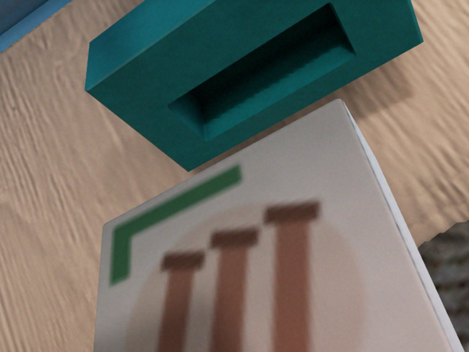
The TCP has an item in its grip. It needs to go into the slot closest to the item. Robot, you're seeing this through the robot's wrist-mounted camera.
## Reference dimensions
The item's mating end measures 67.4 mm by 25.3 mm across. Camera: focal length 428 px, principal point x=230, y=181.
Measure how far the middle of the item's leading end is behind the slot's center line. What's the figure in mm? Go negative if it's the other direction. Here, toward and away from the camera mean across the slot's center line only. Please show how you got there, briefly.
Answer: Leading end at x=234, y=191, slot at x=259, y=81
Gap along the axis ≈ 60.4 mm
Pushed straight in, it lands at x=208, y=50
Its miss has a component of 42.5 px toward the viewer
Scale that way ≈ 2.32 px/mm
Offset = 42.5 / 2.32 = 18.3 mm
=> -18.3

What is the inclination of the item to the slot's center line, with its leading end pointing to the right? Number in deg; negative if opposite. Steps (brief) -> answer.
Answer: Leading end at x=234, y=191
30 mm back along its center line: x=254, y=304
If it were straight, that would be at x=255, y=304
The difference has a component of 1.0 px to the left
At about 4.77 px/mm, that's 1.0 / 4.77 = 0.2 mm
Its tail end leans asin(0.2 / 30) = 0° that way
=> 0

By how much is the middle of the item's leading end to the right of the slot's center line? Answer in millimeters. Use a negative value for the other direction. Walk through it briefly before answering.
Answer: Leading end at x=234, y=191, slot at x=259, y=81
Gap along the axis ≈ 60.4 mm
Pushed straight in, it lands at x=208, y=50
Its miss has a component of 43.1 px to the left
Scale that way ≈ 2.82 px/mm
Offset = 43.1 / 2.82 = 15.3 mm
=> -15.3

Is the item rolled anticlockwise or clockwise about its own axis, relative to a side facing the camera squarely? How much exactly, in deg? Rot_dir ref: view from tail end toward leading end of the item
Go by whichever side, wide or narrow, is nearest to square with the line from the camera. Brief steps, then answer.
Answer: Across its leading end, its midline runs from x=134, y=241 to x=359, y=128
Square to the camera, that would run from x=103, y=214 to x=366, y=167
So it's rolled about 26° anticlockwise
=> 26 degrees anticlockwise
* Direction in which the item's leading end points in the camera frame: [-0.14, -0.77, 0.62]
